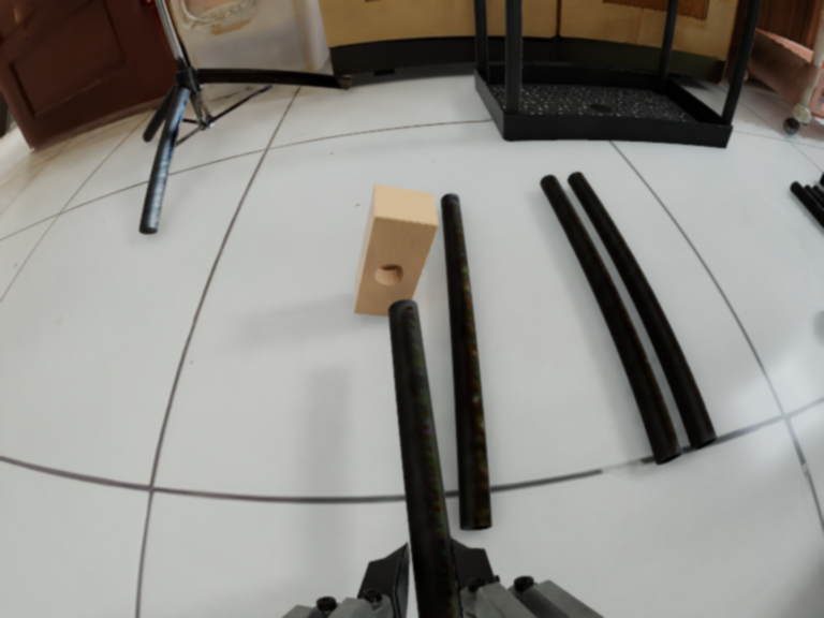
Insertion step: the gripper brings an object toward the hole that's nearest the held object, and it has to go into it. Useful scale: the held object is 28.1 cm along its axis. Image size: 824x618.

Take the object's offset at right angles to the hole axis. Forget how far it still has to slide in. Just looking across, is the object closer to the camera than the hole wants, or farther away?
farther away
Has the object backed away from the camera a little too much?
Yes
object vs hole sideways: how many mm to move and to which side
7.2 mm, left
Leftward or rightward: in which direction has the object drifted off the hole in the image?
Rightward
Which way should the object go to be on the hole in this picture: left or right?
left
